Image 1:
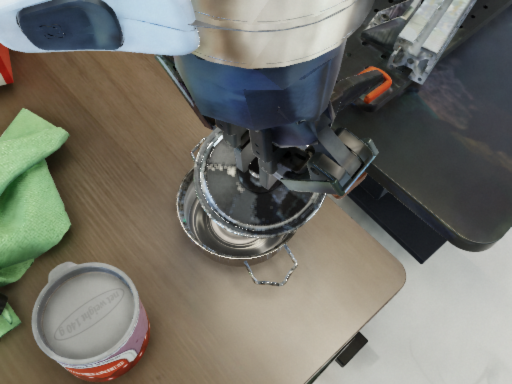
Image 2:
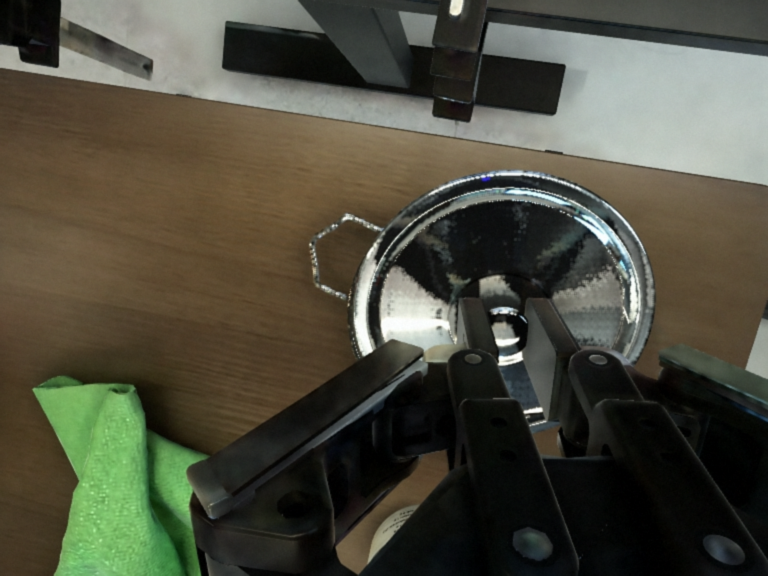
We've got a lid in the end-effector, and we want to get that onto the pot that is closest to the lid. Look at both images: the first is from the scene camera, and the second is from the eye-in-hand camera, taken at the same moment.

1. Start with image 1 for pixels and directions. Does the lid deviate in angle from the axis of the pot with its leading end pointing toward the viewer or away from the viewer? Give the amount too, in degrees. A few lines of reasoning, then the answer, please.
Leading end at (261, 172)
10 mm back along its center line: (260, 167)
If it were straight, that would be at (262, 164)
The difference has a component of 2.4 px toward the viewer
At about 1.16 px/mm, that's 2.4 / 1.16 = 2.1 mm
Its tail end leans asin(2.1 / 10) = 12° that way, so its leading end points away from the viewer
Answer: Away, 12 degrees

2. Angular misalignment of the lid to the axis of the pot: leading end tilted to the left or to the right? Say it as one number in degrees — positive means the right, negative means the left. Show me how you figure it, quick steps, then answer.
Leading end at (261, 172)
10 mm back along its center line: (260, 167)
If it were straight, that would be at (262, 164)
The difference has a component of 1.5 px to the left
At about 1.42 px/mm, that's 1.5 / 1.42 = 1.1 mm
Its tail end leans asin(1.1 / 10) = 6° that way, so its leading end points to the right
Answer: 6

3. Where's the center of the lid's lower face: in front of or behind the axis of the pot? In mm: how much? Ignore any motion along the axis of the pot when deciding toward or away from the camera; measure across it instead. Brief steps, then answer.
Image 1: leading end at (261, 172), pot at (240, 200)
Image 2: leading end at (498, 316), pot at (465, 320)
Let g be the gap along the axis, d the offset away from image 1's camera, and s the offset to the right in image 1
s ≈ 14.2 mm
In image 1 it looks 21.1 mm out along the axis: 0.51 g + 0.86 d - 0.03 s = 21.1
In image 2 it looks -0.2 mm out along the axis: 0.25 g - 0.87 d - 0.44 s = -0.2
Solving: g = 36.3 mm, d = 3.5 mm
Answer: Behind, 3.5 mm
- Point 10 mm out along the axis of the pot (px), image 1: (240, 193)
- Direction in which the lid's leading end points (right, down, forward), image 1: [0.07, 0.34, 0.94]
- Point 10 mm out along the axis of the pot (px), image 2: (466, 327)
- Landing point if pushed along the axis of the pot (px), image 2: (490, 295)
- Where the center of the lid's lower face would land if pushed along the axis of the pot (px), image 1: (258, 198)
